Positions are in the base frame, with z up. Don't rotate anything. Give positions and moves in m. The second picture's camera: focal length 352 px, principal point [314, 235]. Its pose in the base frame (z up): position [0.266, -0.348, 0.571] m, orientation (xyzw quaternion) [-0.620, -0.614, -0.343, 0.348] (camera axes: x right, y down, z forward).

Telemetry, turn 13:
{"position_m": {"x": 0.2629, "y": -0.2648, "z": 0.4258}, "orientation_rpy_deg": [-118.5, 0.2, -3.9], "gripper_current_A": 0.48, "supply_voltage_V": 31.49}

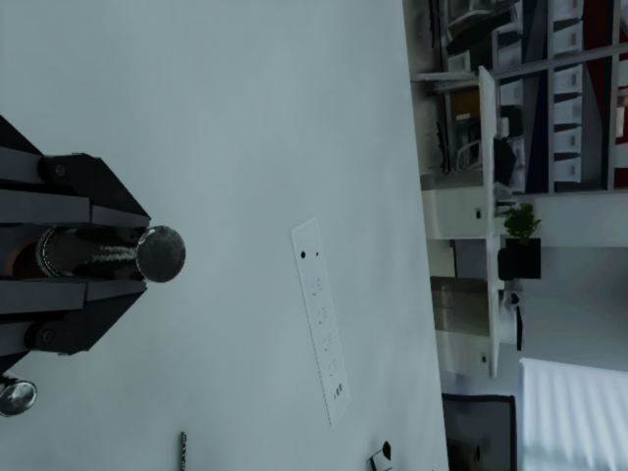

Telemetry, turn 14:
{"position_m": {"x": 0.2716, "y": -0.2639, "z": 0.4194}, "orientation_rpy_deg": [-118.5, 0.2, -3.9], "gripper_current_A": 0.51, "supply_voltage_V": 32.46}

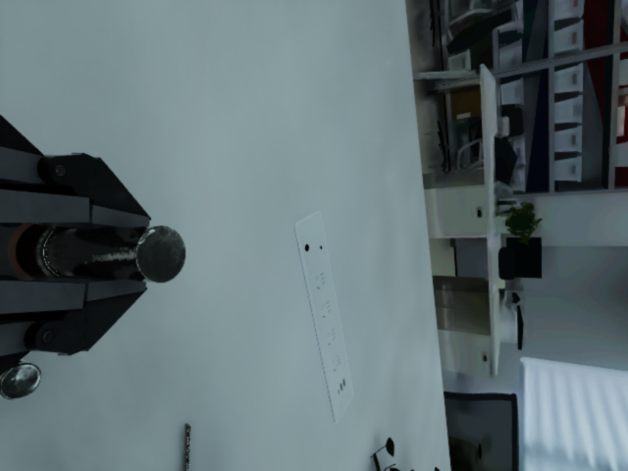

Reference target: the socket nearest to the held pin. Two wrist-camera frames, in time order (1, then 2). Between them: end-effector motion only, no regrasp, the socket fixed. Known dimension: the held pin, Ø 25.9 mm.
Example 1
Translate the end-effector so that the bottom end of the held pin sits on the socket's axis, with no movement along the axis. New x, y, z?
{"x": 0.2711, "y": -0.2660, "z": 0.4194}

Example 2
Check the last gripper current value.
0.51 A

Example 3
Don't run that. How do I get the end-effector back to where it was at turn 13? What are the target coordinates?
{"x": 0.2629, "y": -0.2648, "z": 0.4258}
